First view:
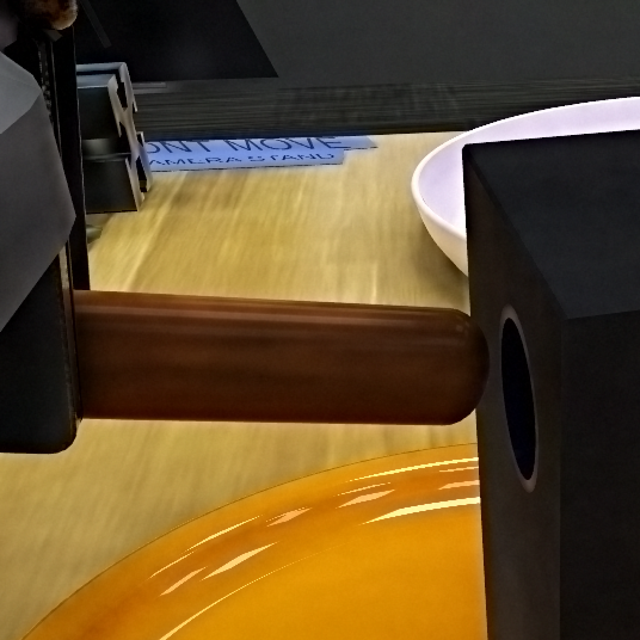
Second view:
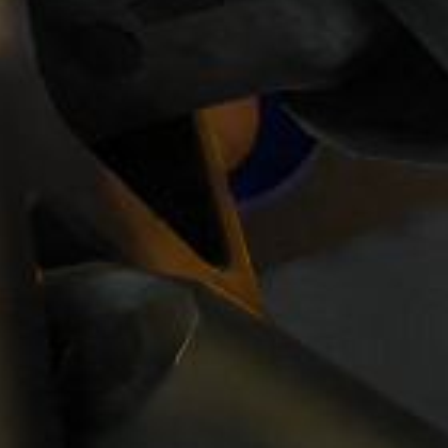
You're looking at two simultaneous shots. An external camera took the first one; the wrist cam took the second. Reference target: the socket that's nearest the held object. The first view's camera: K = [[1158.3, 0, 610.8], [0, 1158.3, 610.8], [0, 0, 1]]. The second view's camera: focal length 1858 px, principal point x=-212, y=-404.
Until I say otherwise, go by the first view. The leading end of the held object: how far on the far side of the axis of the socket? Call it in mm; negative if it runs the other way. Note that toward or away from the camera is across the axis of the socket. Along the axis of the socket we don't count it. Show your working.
The first view: leading end at x=488, y=369, socket at x=517, y=401
The second view: leading end at x=234, y=139, socket at x=264, y=125
Let g be the gap along the axis, d the offset away from the first view's camera, and s the offset downward in the first view
s ≈ -4.0 mm
In the first view it looks 2.7 mm out along the axis: 0.98 g + 0.2 d = 2.7
In the second view it looks -3.1 mm across the axis (right is positive): 1.0 d - 0.02 s = -3.1
Solving: g = 3.4 mm, d = -3.2 mm
So: -3.2
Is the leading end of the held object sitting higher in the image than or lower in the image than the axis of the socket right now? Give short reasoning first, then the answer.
Leading end at x=488, y=369, socket at x=517, y=401
Gap along the axis ≈ 3.4 mm
Pushed straight in, it lands at x=518, y=365
Its miss has a component of 35.5 px toward the top of the picture
Scale that way ≈ 8.83 px/mm
Offset = 35.5 / 8.83 = 4.0 mm
So: higher
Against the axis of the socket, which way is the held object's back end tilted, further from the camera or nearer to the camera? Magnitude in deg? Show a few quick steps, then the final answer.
If it were straight, the held object would be seen about 80° from end-on
It's seen about 78° from end-on
Its back end leans 80 - 78 = 2° nearer to the camera, so its leading end points further from the camera
So: nearer, 2°
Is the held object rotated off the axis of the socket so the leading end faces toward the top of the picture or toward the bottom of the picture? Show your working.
Leading end at x=488, y=369
30 mm back along its center line: x=208, y=356
If it were straight, that would be at x=214, y=406
The difference has a component of 49.7 px toward the top of the picture
At about 9.73 px/mm, that's 49.7 / 9.73 = 5.1 mm
Its back end leans asin(5.1 / 30) = 10° that way, so its leading end points toward the bottom of the picture
So: down
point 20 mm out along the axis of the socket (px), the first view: x=346, y=425
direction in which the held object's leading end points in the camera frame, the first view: [0.95, -0.02, 0.32]
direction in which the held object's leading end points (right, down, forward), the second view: [0.65, 0.68, 0.34]
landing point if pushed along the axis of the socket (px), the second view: x=255, y=163
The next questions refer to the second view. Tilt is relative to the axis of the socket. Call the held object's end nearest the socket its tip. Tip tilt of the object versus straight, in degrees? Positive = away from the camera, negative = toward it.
+10°
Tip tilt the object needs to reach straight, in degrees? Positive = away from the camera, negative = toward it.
-10°
